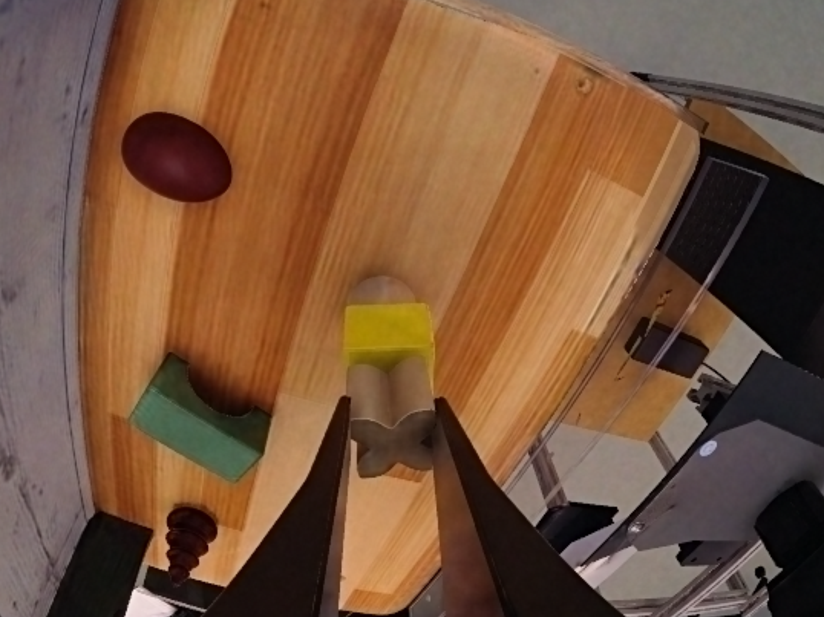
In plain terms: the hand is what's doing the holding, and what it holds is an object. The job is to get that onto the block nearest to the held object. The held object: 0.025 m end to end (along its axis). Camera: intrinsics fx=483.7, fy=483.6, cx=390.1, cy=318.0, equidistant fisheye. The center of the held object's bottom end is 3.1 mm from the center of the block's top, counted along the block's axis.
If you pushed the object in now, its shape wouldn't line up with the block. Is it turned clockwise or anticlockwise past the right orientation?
It's turned anticlockwise past it.
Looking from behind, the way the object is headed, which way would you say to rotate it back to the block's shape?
Clockwise.
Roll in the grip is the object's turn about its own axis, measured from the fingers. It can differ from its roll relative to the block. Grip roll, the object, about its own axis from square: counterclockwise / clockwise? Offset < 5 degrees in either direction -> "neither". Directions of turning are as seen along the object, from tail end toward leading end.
Counterclockwise
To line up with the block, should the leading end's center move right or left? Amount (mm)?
0.4 mm left
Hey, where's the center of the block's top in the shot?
(389, 385)
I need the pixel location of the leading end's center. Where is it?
(391, 390)
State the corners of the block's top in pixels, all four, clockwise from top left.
(342, 349), (434, 345), (432, 418), (349, 421)
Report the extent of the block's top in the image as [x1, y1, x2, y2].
[342, 345, 434, 421]
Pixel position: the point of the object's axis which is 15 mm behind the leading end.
(393, 422)
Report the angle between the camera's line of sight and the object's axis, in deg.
39
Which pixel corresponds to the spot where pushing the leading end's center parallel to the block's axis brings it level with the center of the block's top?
(390, 384)
